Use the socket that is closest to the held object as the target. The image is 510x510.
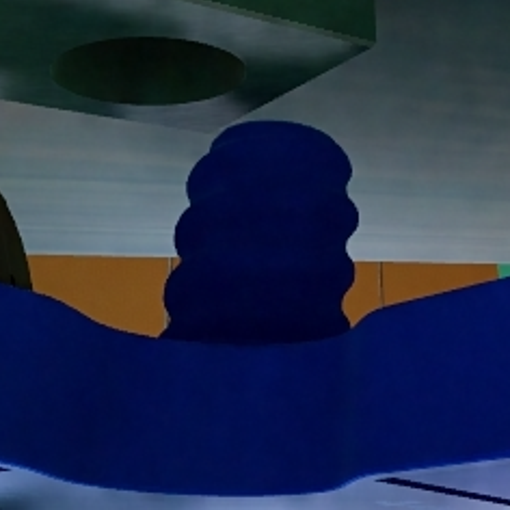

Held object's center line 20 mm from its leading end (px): [260, 311]
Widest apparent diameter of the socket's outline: 197 px
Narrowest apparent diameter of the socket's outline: 69 px

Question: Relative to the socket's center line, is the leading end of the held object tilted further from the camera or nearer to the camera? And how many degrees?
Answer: 5.4 degrees further

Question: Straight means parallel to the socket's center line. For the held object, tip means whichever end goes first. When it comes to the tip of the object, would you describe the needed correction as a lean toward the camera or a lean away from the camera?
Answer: Toward

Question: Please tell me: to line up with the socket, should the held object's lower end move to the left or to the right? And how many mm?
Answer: 16 mm left

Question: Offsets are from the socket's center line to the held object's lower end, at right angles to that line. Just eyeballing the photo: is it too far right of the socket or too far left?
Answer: It's too far right.
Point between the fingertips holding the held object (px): [376, 157]
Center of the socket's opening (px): [150, 73]
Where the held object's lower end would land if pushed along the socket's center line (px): [280, 104]

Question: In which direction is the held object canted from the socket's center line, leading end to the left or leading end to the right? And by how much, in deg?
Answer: 6.4 degrees right

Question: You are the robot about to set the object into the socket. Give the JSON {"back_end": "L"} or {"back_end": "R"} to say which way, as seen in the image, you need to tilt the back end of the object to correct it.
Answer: {"back_end": "R"}
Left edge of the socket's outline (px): [50, 74]

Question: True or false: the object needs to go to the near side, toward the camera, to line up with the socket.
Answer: True

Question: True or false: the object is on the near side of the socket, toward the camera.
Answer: False
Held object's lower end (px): [280, 145]
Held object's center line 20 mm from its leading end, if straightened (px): [278, 315]
